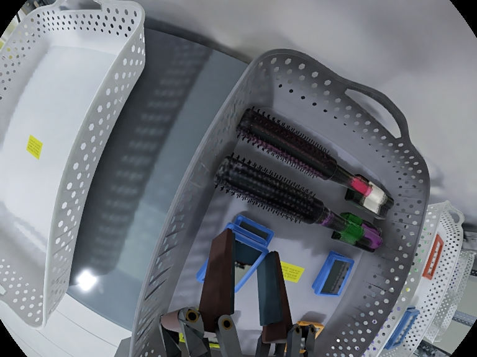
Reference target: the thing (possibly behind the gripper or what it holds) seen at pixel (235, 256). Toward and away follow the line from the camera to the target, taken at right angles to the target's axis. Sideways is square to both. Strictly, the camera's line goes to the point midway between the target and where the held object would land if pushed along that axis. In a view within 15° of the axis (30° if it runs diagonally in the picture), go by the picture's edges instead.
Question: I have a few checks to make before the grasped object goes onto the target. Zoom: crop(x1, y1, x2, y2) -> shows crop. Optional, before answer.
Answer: crop(170, 200, 290, 320)
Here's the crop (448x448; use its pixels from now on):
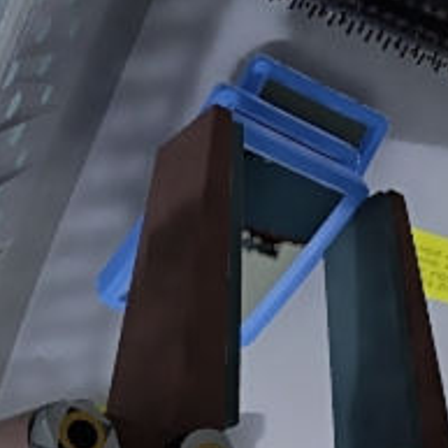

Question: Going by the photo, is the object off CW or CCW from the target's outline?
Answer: It's off 2° CW.

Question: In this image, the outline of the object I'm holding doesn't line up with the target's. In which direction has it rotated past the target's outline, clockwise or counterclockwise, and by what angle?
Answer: Clockwise, 2°.

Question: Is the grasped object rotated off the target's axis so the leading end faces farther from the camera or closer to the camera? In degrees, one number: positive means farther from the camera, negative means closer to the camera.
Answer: -16

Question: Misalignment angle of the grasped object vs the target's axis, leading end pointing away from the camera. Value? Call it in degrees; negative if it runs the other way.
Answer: -16

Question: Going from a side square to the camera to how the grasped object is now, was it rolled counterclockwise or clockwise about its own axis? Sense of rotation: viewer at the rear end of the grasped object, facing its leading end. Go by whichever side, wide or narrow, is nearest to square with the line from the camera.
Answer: Counterclockwise

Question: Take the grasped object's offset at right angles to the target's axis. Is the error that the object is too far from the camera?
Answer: No

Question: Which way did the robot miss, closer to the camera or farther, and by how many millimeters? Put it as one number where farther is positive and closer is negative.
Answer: -3 mm

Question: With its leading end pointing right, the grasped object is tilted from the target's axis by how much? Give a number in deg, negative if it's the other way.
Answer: 0
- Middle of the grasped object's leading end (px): (229,232)
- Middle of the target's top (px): (244,210)
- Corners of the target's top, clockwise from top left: (226,81), (365,155), (261,324), (119,261)
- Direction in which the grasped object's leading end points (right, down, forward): [-0.29, -0.20, 0.93]
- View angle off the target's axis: 23 deg
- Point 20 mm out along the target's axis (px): (260,241)
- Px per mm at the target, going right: 4.0
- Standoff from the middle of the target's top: 15 mm
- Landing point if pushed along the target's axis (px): (219,209)
